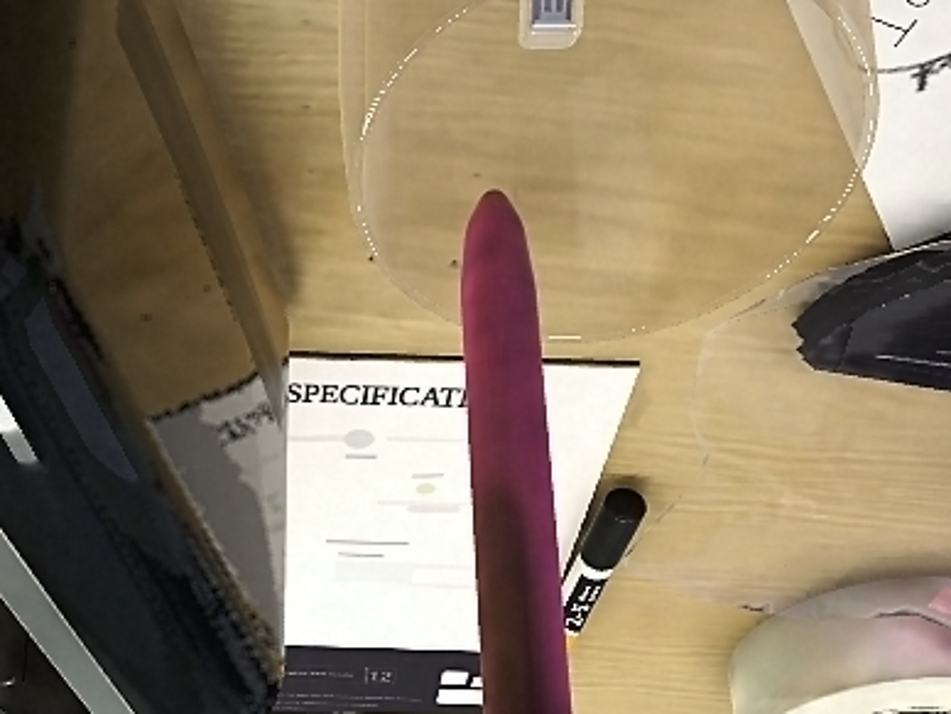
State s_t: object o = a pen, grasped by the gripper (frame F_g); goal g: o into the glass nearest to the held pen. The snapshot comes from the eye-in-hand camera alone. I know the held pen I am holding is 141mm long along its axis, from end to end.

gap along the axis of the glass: 21.6 mm

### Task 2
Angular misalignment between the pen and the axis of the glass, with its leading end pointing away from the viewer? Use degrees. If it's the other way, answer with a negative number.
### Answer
-2

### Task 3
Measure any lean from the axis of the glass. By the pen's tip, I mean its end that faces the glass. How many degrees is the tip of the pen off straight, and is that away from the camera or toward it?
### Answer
2°, toward the camera

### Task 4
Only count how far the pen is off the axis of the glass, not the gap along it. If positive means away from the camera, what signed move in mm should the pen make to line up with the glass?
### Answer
+20.3 mm

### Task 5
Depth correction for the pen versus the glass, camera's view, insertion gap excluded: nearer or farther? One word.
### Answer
farther
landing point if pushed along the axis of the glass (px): [486, 86]
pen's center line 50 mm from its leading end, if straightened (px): [511, 484]
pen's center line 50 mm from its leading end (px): [513, 490]
